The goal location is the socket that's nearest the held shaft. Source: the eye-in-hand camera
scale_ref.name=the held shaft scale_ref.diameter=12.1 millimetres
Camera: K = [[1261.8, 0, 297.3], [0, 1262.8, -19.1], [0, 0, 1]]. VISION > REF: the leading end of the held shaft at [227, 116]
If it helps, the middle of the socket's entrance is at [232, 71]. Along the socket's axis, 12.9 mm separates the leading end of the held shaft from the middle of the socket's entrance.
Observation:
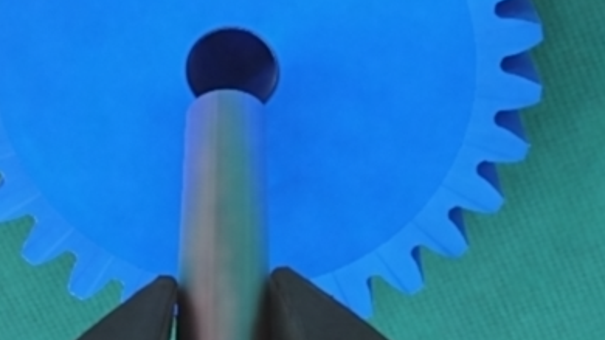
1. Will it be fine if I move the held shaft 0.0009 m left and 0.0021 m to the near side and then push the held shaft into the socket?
No. Tilt the held shaft's rear end 9° left and 23° to the near side, pivoting on its leading end. Then make that move, and slide it straight in.
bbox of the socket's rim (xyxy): [188, 29, 276, 112]
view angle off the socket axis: 21°
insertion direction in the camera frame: [0.04, -0.28, 0.96]
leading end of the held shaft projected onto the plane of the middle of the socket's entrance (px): [234, 85]
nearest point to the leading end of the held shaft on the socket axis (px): [224, 101]
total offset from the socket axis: 0.0023 m
